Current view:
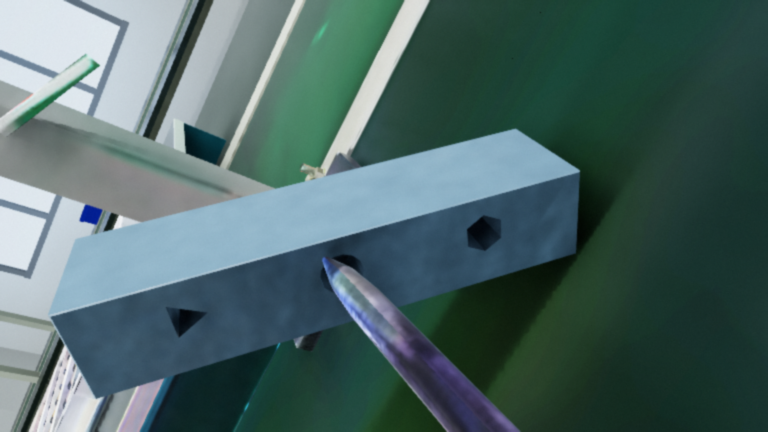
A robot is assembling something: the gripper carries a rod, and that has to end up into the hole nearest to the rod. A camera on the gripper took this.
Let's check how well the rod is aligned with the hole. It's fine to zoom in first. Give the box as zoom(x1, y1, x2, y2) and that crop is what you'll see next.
zoom(230, 170, 410, 350)
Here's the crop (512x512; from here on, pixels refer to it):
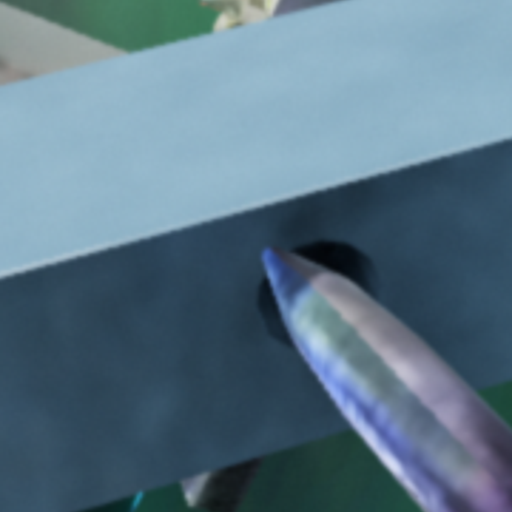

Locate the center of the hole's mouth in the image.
(319, 296)

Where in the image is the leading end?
(272, 255)

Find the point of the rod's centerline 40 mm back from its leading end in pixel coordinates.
(473, 475)

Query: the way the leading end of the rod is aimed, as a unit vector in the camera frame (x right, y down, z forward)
[-0.45, -0.33, 0.83]

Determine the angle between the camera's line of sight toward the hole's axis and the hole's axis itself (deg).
36 degrees

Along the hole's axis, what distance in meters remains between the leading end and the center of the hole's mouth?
0.0024 m

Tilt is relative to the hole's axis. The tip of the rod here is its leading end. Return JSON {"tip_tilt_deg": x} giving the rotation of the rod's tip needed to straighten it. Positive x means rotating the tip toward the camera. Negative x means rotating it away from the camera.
{"tip_tilt_deg": 3}

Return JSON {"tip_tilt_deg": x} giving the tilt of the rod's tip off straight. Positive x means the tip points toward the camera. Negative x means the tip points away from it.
{"tip_tilt_deg": -3}

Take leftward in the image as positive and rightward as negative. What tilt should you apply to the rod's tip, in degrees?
-11°

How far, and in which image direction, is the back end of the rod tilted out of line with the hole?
11° to the right

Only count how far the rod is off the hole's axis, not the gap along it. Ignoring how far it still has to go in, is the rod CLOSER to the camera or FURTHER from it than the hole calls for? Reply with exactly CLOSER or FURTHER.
CLOSER

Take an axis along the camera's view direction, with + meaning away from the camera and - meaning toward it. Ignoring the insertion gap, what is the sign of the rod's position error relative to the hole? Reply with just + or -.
-
